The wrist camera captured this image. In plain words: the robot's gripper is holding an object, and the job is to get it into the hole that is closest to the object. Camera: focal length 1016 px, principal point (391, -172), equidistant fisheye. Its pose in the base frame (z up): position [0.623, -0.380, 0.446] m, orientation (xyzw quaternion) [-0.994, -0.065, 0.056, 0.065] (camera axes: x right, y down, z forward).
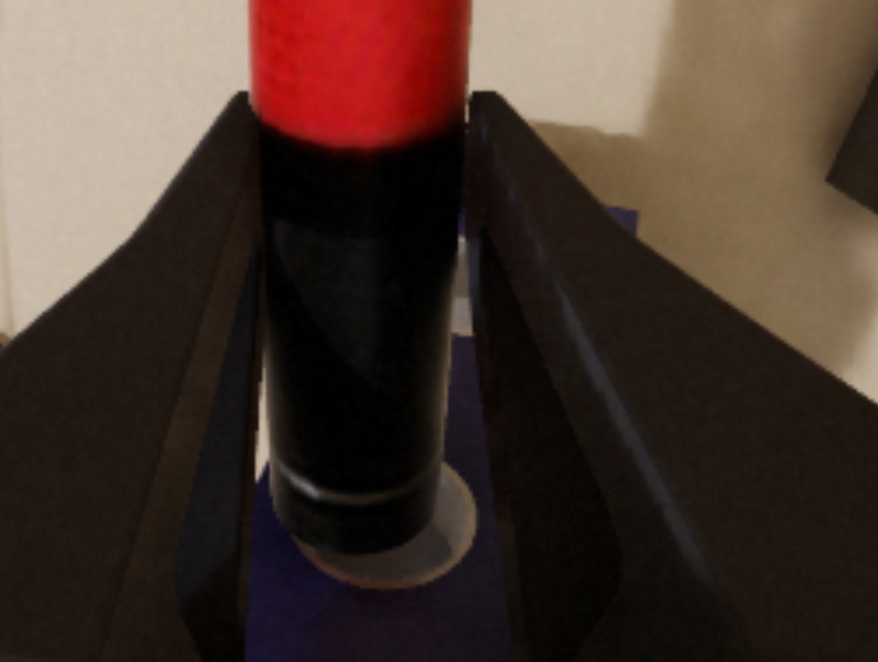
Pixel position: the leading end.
(354, 500)
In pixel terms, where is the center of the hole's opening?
(382, 512)
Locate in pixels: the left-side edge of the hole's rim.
(295, 500)
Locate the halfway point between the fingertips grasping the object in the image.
(366, 133)
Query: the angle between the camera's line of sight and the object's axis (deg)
40°
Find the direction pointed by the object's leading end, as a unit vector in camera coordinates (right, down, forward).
[-0.02, 0.98, 0.22]
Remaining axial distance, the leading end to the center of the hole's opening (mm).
3 mm
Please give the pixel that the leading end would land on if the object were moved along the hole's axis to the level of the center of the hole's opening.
(353, 511)
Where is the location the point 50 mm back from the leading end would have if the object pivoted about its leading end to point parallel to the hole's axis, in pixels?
(383, 236)
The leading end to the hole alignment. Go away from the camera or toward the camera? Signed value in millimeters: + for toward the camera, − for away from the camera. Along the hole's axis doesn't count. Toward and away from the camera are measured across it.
0
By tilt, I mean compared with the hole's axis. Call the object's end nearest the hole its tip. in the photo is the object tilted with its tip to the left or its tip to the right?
right
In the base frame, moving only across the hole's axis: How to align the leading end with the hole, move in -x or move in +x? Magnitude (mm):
+x, 4 mm
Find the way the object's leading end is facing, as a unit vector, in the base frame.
[0.07, -0.94, -0.35]
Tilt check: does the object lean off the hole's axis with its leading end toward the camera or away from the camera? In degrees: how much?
toward, 4°
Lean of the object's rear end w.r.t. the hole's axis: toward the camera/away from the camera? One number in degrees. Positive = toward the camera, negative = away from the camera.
-4
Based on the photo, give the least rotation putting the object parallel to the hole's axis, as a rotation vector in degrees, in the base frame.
[4, 2, -4]
